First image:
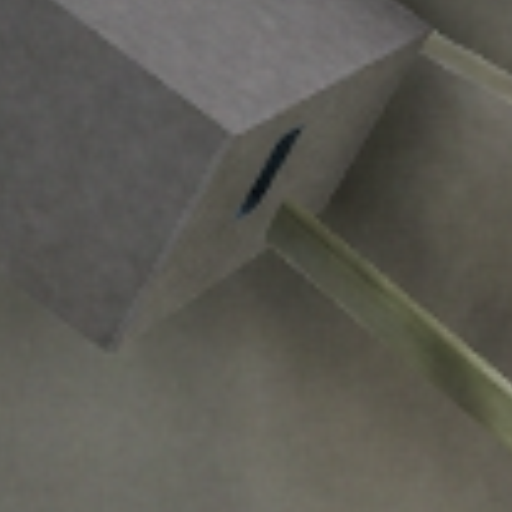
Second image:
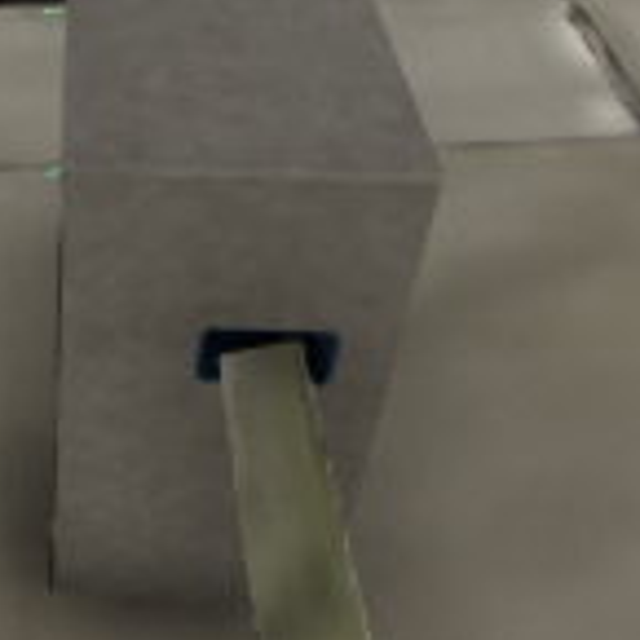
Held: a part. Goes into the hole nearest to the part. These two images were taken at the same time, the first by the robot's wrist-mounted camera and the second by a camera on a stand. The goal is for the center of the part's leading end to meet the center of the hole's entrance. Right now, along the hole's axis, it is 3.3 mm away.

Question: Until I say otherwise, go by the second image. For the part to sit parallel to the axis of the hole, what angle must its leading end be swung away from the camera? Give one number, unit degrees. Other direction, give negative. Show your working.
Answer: If it were straight, the part would be seen about 46° from end-on
It's seen about 40° from end-on
Its rear end leans 46 - 40 = 6° nearer to the camera, so its leading end points further from the camera
Final answer: -6
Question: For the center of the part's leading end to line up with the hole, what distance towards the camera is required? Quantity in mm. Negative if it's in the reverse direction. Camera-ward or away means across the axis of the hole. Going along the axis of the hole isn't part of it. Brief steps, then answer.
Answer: The second image: leading end at (260, 355), hole at (266, 357)
The first image: leading end at (276, 219), hole at (268, 173)
Let g be the gap along the axis, d the offset away from the second image's camera, and s the offset to the right in the second image
s ≈ -0.3 mm
In the second image it looks -0.2 mm out along the axis: 0.72 g + 0.69 d = -0.2
In the first image it looks 2.7 mm out along the axis: 0.98 g + 0.16 d - 0.14 s = 2.7
Solving: g = 3.3 mm, d = -3.8 mm
Final answer: -3.8
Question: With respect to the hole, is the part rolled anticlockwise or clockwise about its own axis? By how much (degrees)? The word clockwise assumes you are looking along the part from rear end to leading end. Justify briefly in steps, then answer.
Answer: Across its leading end, its midline runs from (220, 363) to (302, 347)
Matched to the hole, that would run from (219, 353) to (302, 357)
So it's rolled about 18° anticlockwise
Final answer: anticlockwise, 18°
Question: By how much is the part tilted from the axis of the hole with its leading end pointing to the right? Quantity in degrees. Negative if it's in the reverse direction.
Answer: -1
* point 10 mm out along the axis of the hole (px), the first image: (362, 243)
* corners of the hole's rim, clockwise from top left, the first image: (280, 138), (304, 125), (257, 205), (233, 220)
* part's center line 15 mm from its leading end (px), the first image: (412, 333)
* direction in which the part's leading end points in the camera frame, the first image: [-0.76, -0.64, 0.10]
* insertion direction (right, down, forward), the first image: [-0.80, -0.60, 0.01]
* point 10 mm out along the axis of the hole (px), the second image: (286, 476)
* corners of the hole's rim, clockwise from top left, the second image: (204, 328), (338, 333), (327, 385), (197, 379)
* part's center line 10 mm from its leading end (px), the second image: (281, 470)
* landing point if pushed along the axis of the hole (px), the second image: (254, 318)
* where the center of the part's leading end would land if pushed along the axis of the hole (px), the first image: (244, 195)
